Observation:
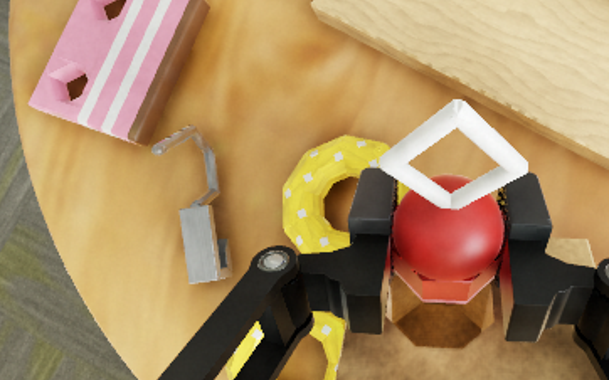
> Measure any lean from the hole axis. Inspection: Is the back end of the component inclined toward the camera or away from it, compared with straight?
The back end is inclined 16° toward the camera.

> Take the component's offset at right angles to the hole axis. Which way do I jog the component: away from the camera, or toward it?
toward
